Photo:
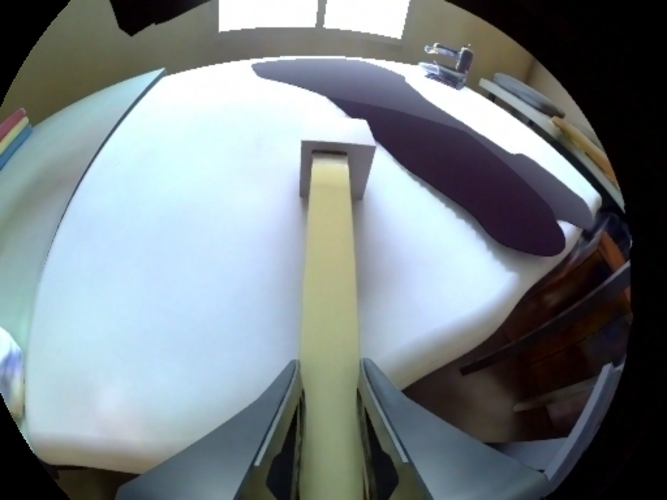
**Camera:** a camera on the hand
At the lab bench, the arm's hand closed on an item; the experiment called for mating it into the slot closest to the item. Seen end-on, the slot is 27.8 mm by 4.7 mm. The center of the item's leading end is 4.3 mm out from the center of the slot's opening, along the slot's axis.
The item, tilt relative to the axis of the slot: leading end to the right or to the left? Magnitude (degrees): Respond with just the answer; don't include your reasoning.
right, 3.2 degrees
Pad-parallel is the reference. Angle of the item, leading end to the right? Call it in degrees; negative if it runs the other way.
1.9
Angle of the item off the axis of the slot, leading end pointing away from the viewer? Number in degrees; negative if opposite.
-1.1
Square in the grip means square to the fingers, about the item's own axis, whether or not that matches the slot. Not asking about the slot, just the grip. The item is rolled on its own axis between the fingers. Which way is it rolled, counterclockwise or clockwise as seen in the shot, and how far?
Clockwise, 6.0°
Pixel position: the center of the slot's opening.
(329, 153)
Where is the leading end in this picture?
(330, 155)
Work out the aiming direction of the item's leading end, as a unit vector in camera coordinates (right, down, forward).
[0.00, -0.82, 0.58]
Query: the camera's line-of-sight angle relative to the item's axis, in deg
33.3 degrees
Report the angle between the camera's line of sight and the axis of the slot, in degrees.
31.4 degrees
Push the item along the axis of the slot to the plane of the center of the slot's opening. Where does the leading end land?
(330, 152)
